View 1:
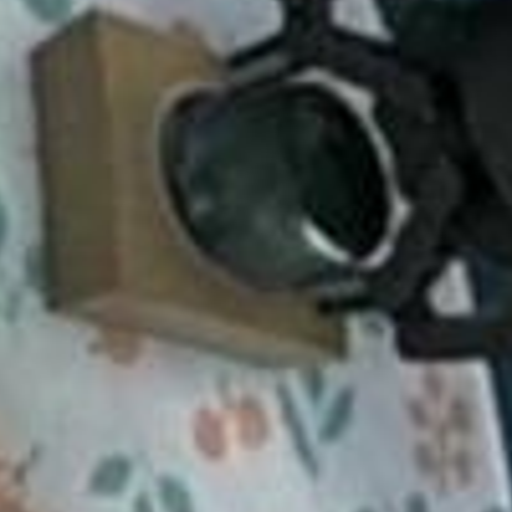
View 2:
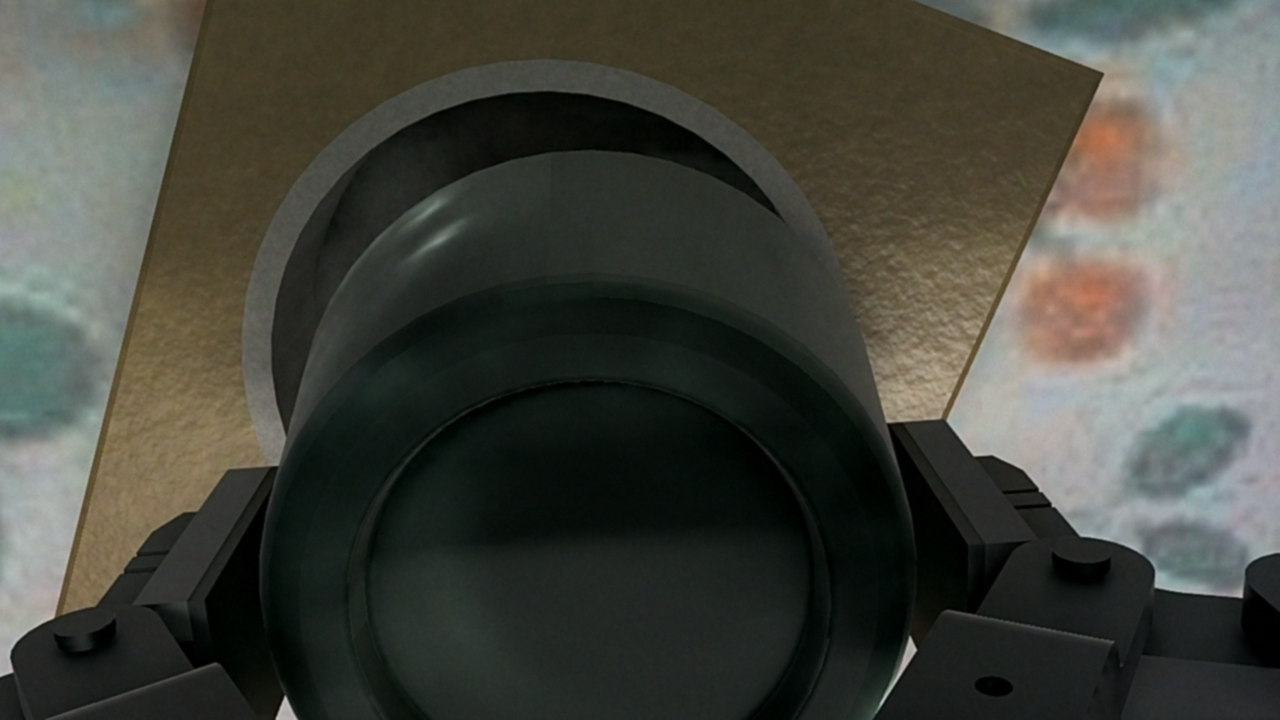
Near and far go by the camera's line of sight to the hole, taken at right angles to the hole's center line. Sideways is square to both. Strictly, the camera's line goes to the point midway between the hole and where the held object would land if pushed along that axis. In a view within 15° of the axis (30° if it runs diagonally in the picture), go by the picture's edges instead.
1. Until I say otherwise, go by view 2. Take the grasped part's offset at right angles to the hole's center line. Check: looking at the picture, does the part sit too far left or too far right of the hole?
Too far right

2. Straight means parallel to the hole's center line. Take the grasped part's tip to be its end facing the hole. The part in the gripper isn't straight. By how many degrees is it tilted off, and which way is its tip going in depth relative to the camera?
2°, tip away from the camera

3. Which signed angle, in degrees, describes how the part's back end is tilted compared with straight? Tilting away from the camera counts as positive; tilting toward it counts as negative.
-2°

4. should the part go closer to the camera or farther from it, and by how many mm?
closer to the camera, 5.1 mm

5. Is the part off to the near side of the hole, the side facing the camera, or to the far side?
far
